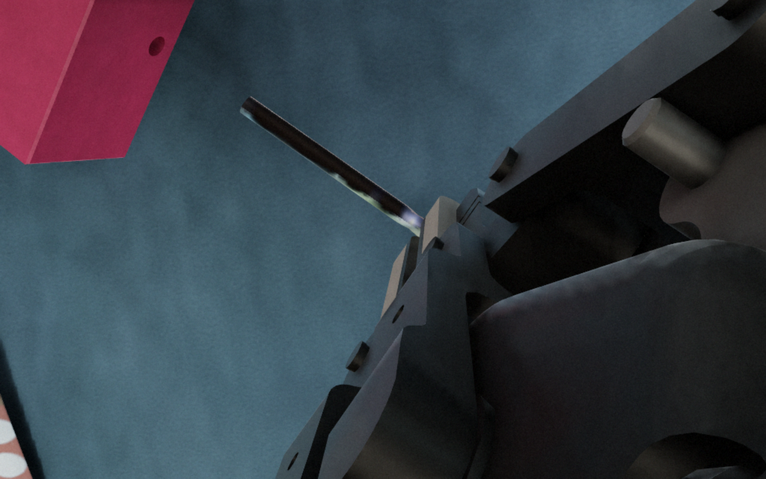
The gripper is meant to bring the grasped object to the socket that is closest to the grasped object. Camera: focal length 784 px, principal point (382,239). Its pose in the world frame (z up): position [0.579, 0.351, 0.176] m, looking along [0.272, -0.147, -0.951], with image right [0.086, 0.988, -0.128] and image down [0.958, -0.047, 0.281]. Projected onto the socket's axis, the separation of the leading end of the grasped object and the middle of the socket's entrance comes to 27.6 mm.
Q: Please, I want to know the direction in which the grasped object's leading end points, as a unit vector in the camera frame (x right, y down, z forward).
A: [-0.82, -0.57, 0.04]

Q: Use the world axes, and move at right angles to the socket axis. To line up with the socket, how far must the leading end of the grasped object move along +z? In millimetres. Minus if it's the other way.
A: -2.9

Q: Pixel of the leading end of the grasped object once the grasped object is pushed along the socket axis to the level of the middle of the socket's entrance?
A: (151,38)

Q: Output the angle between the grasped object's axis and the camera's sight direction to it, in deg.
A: 74°

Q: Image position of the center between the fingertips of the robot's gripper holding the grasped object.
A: (461,264)

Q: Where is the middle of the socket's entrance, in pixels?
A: (156,46)

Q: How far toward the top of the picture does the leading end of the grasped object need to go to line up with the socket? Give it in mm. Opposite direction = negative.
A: -0.7

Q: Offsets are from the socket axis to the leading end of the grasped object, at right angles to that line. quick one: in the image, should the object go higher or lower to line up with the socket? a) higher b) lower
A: b

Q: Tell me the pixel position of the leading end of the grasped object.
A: (245,104)

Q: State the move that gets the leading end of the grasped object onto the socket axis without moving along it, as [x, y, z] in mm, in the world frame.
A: [1.8, -0.2, -2.9]

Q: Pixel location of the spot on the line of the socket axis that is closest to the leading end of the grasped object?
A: (249,111)

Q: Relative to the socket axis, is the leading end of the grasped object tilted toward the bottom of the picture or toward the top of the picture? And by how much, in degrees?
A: 0°

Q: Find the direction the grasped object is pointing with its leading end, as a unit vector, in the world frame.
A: [-0.61, -0.79, -0.10]

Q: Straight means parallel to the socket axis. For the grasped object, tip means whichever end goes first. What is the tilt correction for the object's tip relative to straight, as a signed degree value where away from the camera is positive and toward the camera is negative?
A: +11°

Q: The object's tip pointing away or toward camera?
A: toward

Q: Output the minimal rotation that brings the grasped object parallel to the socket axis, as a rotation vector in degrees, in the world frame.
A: [8, -7, 3]

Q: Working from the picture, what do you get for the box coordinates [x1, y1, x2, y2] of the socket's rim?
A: [148, 36, 164, 56]

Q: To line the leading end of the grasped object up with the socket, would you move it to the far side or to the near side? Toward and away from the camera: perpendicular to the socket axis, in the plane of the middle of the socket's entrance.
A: Far side

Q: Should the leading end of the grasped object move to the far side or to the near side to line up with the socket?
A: Far side
